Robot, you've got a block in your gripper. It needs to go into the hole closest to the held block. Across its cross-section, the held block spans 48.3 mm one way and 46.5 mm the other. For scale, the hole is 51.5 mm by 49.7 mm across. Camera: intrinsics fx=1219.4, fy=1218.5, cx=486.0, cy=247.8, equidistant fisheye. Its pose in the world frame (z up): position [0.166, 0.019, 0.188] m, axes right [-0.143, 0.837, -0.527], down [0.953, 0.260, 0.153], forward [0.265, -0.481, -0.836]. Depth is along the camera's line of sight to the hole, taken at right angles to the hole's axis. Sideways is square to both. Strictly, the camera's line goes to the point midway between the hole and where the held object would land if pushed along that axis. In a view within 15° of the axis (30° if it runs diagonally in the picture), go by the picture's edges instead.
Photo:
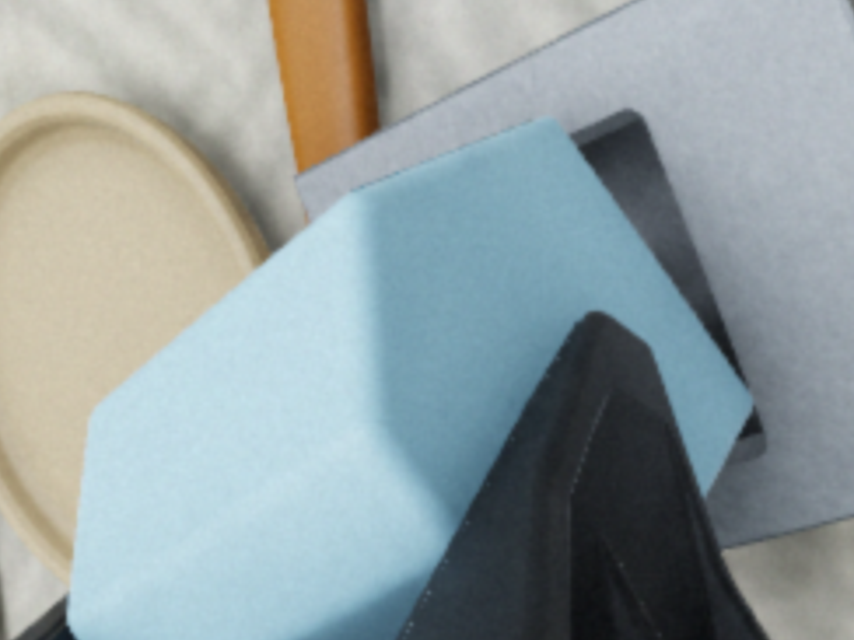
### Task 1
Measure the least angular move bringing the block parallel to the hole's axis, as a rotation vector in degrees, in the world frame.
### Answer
[10, -2, 0]
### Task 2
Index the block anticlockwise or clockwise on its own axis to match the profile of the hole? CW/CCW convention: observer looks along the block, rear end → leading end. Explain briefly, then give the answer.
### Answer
Across its leading end, its midline runs from (430, 204) to (627, 481)
Matched to the hole, that would run from (458, 187) to (598, 493)
So it's rolled about 12° anticlockwise
=> Clockwise
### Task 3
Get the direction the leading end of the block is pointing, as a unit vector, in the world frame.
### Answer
[-0.04, -0.17, -0.98]
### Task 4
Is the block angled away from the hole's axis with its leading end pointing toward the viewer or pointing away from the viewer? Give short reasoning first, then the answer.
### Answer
Leading end at (529, 343)
50 mm back along its center line: (361, 486)
If it were straight, that would be at (296, 444)
The difference has a component of 37.7 px toward the viewer
At about 6.79 px/mm, that's 37.7 / 6.79 = 5.6 mm
Its rear end leans asin(5.6 / 50) = 6° that way, so its leading end points away from the viewer
=> Away
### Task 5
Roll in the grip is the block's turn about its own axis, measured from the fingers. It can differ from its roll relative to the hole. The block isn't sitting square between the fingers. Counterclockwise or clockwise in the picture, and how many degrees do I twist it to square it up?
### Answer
Clockwise, 13°
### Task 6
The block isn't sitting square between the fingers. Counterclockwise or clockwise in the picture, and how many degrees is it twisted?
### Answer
Counterclockwise, 13°
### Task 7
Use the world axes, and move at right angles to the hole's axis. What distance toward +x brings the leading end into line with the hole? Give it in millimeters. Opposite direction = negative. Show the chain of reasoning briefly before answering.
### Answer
Move toward the bottom of the picture ≈ 0.3 mm, along [0.79, 0.62, 0.00]
Move away from the viewer ≈ -0.2 mm, along [0.62, -0.79, 0.00]
x: 0.3 × 0.79 + -0.2 × 0.62 = 0.1 mm
=> +0.1
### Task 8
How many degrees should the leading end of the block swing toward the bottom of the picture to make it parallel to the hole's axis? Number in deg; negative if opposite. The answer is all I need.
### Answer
+8
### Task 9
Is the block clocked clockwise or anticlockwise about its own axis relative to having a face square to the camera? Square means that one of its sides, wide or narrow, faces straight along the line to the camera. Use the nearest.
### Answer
Clockwise
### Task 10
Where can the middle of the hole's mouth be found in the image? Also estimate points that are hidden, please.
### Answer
(560, 332)
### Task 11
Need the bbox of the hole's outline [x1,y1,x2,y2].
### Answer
[374, 102, 772, 529]
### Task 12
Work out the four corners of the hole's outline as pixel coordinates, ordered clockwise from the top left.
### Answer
(374, 225), (638, 102), (772, 454), (491, 529)
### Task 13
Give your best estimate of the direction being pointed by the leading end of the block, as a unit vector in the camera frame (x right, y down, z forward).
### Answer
[0.38, -0.23, 0.89]
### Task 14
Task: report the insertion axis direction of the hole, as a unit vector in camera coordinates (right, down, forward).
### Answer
[0.53, -0.15, 0.84]
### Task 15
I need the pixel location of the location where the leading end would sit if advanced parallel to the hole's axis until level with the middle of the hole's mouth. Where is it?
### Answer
(558, 331)
